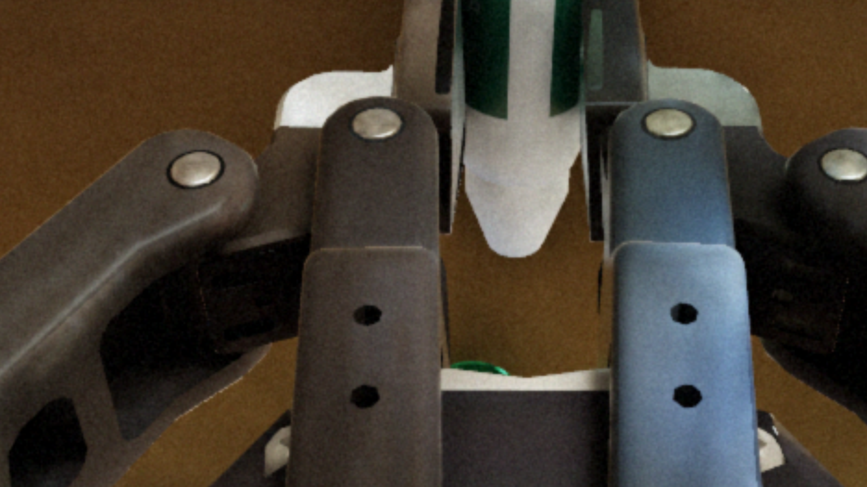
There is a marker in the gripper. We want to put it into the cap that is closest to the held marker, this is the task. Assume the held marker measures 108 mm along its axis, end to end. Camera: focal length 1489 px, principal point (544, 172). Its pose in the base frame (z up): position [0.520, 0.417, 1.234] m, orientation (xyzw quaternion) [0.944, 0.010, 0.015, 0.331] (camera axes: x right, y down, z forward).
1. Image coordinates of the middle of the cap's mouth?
(471, 396)
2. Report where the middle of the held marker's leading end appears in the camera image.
(514, 238)
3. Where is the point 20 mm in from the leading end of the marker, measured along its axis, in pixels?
(518, 128)
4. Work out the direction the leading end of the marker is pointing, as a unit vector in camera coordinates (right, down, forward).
[-0.04, 0.77, 0.64]
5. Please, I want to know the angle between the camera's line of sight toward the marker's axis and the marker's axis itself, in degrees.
48
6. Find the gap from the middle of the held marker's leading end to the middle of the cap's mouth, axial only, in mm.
36.0
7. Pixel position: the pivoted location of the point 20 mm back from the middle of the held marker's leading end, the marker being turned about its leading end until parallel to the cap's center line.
(517, 126)
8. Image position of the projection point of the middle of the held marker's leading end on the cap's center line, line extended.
(470, 226)
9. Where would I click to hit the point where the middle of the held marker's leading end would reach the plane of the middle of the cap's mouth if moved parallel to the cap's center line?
(511, 408)
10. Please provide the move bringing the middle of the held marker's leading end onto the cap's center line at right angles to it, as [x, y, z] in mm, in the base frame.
[-6.4, 0.0, -2.5]
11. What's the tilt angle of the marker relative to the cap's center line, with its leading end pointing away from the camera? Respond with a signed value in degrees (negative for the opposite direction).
+1
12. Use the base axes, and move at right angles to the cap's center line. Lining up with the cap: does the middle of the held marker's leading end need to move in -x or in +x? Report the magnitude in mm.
6.4 mm -x
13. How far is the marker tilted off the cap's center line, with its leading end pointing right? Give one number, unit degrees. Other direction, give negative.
-1
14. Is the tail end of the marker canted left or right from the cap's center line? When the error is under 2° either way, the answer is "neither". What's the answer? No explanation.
neither
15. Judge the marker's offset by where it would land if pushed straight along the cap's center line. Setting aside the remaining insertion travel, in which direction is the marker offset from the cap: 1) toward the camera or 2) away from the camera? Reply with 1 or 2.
1
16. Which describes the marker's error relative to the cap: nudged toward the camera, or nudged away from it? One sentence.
It's nudged toward the camera.
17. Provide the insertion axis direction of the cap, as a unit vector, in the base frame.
[0.00, -1.00, 0.00]
